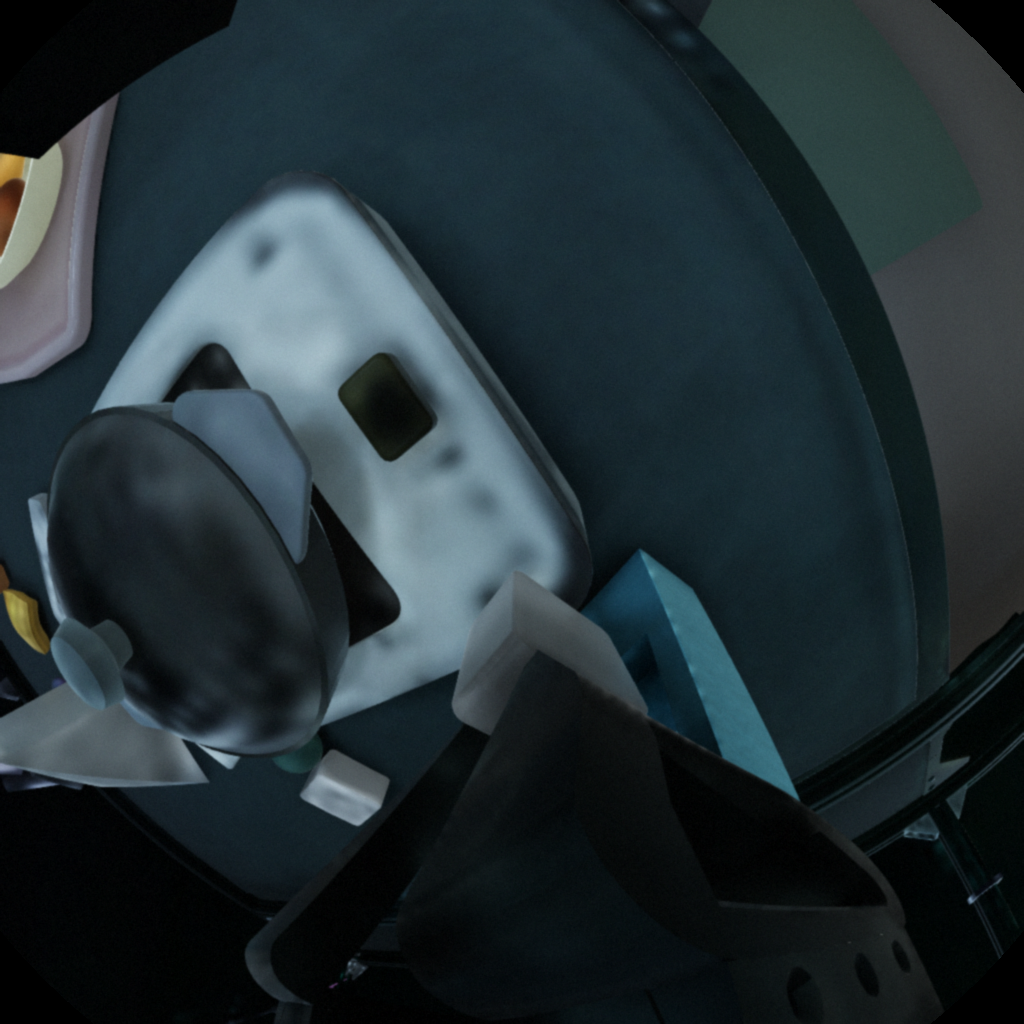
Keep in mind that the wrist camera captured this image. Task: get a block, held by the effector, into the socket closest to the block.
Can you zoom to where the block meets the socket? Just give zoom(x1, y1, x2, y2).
zoom(500, 590, 800, 890)
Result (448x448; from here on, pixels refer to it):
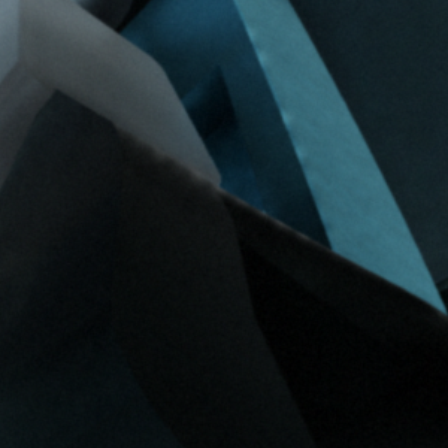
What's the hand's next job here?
Tilt the block's rear end 2° further from the camera, pivoting on its leading end. Roll it 10° clockwise, as seen from its rear end. Move the block 2 mm toward the top of the picture and 2 mm further from the camera. Then slide it straight in.
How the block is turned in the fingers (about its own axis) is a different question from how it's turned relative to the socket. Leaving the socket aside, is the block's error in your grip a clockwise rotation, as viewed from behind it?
No
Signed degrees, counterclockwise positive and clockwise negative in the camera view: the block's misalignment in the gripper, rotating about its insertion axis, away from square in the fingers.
9°
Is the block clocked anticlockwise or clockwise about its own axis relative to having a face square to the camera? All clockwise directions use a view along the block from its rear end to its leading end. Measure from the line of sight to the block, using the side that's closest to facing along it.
Clockwise
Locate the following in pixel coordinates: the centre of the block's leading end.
x=148, y=161
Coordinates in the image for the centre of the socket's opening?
x=194, y=175
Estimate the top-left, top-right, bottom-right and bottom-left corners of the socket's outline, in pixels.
x=140, y=137, x=219, y=62, x=269, y=227, x=158, y=307
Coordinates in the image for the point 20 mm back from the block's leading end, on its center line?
x=57, y=108
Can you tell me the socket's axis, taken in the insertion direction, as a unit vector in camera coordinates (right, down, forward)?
[0.81, 0.57, 0.14]
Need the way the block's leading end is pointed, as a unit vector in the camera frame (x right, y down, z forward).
[0.80, 0.58, 0.18]
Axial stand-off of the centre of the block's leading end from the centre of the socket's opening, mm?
11 mm
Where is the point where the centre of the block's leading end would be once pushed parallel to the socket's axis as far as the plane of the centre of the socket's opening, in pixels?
x=193, y=187
